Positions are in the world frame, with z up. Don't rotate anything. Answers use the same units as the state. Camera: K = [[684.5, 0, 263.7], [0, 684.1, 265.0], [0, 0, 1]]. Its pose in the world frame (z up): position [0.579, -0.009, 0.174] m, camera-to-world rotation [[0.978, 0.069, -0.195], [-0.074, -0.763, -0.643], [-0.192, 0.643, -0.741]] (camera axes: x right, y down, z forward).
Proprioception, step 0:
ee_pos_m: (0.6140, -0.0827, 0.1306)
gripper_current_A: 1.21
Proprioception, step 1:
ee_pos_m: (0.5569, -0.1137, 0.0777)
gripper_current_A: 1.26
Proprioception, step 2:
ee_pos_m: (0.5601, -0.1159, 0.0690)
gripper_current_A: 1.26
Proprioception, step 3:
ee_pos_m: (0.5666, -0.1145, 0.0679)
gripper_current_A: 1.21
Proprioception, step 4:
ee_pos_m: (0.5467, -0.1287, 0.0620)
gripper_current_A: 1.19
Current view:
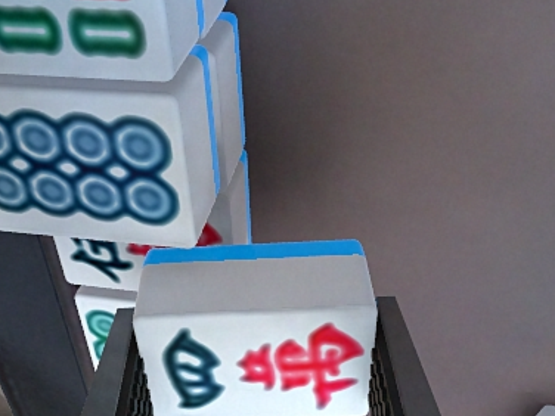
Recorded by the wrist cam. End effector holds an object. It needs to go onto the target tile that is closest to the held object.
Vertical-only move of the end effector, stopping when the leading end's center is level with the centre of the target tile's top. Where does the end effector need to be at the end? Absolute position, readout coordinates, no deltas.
(0.5467, -0.1287, 0.0505)

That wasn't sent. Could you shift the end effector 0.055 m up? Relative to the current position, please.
(0.0000, 0.0000, 0.0550)
